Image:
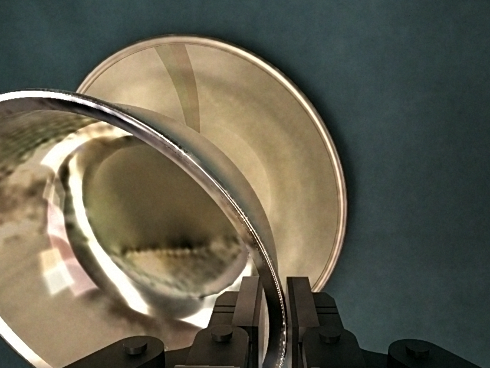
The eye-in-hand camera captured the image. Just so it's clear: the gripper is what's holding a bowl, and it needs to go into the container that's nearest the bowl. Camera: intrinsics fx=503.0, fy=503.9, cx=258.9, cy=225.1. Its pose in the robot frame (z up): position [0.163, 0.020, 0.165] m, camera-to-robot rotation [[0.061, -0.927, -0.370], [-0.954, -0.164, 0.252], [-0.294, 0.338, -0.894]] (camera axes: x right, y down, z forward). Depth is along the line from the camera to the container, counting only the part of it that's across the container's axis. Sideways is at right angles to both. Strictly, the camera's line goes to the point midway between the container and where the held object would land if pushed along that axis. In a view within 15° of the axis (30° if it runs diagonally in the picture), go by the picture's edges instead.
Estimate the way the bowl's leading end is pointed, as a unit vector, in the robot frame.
[0.18, -0.05, -0.98]
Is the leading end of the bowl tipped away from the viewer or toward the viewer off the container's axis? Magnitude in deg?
Toward, 9 degrees
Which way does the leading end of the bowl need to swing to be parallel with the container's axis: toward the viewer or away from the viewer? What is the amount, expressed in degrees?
Away, 9 degrees
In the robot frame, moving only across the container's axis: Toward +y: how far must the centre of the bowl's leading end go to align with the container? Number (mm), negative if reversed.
0
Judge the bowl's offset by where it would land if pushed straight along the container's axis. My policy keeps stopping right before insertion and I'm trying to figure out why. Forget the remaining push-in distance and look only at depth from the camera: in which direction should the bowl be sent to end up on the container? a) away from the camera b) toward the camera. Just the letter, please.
b
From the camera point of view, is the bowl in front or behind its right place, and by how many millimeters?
Behind, 1 mm
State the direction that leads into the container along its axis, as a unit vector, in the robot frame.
[0.00, 0.00, -1.00]
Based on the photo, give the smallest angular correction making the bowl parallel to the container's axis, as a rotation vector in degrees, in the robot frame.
[3, 10, 0]
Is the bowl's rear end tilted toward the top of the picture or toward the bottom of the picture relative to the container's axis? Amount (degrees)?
Down, 6 degrees
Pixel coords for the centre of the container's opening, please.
(188, 202)
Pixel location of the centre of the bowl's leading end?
(163, 222)
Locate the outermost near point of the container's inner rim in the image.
(309, 116)
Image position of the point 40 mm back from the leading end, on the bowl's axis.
(103, 282)
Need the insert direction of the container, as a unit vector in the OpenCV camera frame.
[0.29, -0.34, 0.89]
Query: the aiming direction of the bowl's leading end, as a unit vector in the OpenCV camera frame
[0.34, -0.49, 0.80]
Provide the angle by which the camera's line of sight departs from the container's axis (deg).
31 degrees
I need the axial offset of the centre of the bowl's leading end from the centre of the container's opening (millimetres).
23 mm
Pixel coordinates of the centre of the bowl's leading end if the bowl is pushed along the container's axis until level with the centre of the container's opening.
(188, 205)
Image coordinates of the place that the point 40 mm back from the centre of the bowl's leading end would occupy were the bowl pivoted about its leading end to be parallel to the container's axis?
(105, 264)
